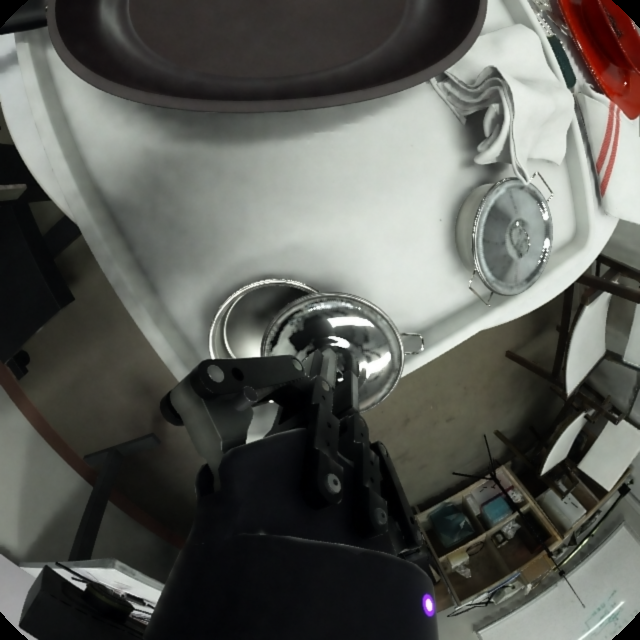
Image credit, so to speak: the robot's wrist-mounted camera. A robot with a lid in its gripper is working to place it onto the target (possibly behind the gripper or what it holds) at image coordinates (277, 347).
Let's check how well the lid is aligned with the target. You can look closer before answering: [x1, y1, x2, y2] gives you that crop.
[150, 190, 480, 520]
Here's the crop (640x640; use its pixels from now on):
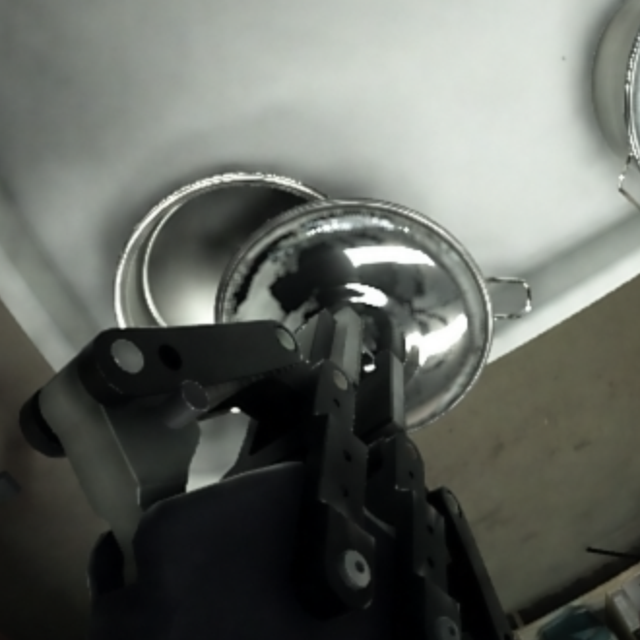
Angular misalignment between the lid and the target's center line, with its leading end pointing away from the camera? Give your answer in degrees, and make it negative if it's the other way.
4
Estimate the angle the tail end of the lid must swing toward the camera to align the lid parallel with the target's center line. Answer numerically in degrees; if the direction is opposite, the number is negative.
-4
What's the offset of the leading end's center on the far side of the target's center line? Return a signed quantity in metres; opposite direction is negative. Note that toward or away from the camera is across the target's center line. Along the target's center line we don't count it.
0.0088
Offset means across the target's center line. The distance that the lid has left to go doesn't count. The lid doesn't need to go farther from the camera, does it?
No, it doesn't.
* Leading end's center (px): (352, 332)
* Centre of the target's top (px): (247, 305)
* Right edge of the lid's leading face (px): (492, 308)
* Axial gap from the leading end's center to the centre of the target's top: 0.0232 m
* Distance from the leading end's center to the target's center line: 0.0339 m
